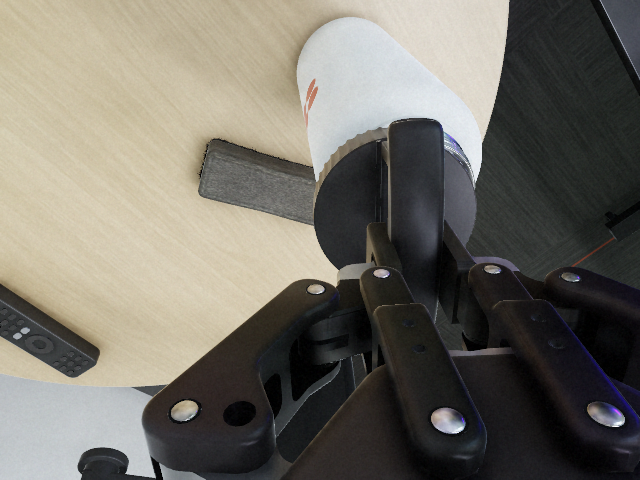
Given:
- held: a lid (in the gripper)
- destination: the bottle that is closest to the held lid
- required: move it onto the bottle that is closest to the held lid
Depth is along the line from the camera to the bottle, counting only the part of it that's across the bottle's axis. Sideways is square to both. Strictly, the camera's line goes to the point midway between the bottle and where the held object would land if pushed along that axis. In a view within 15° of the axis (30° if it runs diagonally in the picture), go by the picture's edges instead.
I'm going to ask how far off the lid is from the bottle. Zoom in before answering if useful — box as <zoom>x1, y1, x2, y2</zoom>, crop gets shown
<zoom>230, 70, 560, 400</zoom>
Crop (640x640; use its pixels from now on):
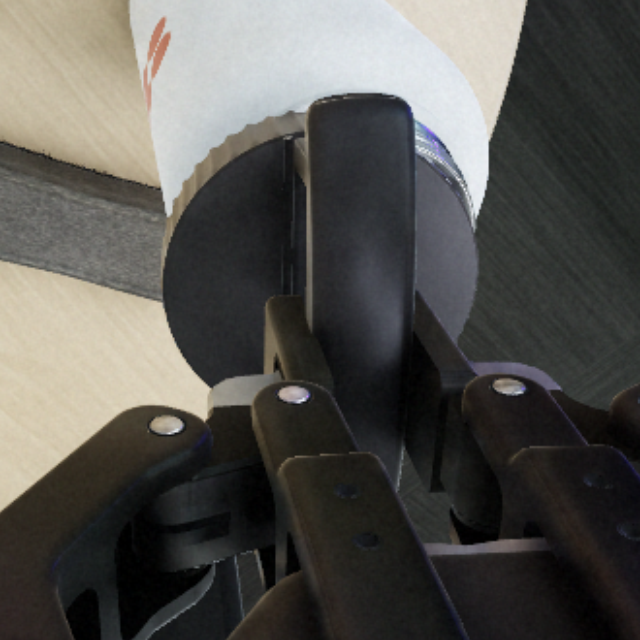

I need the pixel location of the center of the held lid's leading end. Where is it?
(306, 253)

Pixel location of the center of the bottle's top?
(362, 249)

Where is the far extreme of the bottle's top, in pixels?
(400, 332)

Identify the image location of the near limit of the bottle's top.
(317, 154)

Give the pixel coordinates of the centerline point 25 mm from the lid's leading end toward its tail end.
(323, 294)

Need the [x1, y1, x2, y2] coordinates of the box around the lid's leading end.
[162, 108, 450, 380]

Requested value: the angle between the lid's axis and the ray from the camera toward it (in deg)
22.1

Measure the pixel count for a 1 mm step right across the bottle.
4.2

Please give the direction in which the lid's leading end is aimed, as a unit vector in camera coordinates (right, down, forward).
[-0.01, -0.42, 0.91]

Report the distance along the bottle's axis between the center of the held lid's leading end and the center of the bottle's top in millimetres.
6.8 mm

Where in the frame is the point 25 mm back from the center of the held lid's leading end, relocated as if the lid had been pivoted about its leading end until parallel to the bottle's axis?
(331, 311)

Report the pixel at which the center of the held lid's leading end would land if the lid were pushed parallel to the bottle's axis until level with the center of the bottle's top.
(300, 239)

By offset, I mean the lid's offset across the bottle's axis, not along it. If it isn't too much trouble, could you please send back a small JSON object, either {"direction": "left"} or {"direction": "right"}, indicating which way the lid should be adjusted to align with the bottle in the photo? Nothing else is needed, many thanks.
{"direction": "right"}

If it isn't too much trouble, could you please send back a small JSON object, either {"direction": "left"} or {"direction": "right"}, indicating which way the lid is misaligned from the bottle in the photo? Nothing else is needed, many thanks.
{"direction": "left"}

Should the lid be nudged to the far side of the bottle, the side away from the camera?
Yes

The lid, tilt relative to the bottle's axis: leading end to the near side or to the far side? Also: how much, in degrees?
10.3° to the far side

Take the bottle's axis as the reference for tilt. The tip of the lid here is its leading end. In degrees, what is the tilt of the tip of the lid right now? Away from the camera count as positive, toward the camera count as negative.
+10.3°

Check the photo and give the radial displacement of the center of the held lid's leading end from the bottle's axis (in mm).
16.2
